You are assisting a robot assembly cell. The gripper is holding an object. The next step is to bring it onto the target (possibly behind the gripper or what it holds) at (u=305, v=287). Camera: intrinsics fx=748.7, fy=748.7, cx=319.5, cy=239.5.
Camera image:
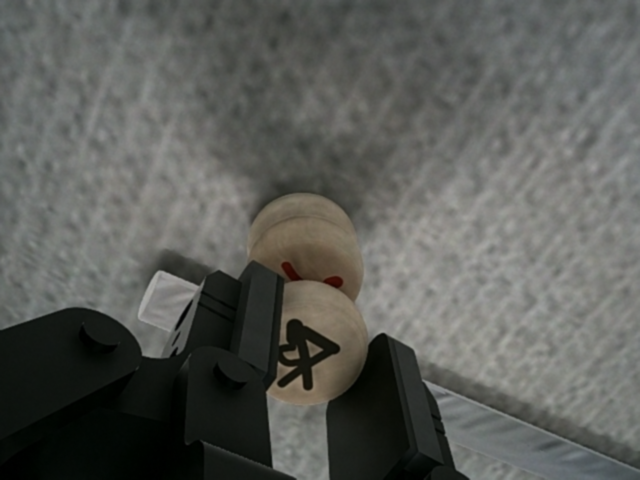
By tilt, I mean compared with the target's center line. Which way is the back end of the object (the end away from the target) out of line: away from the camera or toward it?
Toward it
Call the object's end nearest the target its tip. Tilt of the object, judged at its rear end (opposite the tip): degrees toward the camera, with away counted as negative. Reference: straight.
11.3°
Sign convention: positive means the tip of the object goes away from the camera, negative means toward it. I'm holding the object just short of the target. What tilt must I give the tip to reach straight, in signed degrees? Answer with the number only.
-11.3
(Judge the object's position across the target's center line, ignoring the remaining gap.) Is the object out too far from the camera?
Yes
